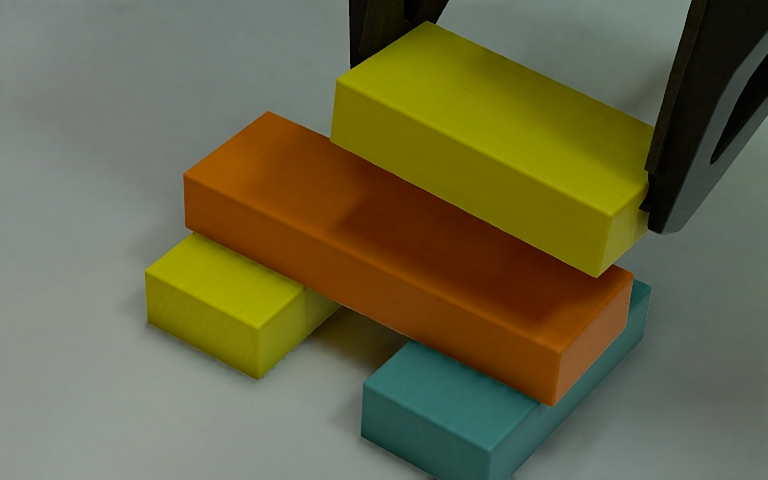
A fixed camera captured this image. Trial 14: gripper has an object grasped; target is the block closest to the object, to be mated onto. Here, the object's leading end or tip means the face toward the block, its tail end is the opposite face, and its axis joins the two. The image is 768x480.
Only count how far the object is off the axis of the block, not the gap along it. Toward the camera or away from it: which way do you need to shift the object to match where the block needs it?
Away
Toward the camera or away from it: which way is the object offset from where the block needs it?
Toward
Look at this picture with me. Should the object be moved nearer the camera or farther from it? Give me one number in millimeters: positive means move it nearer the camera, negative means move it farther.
-9 mm
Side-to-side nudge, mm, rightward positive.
-18 mm
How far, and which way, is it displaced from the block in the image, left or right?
18 mm right
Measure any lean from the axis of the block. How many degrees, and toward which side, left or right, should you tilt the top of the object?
4 degrees, left
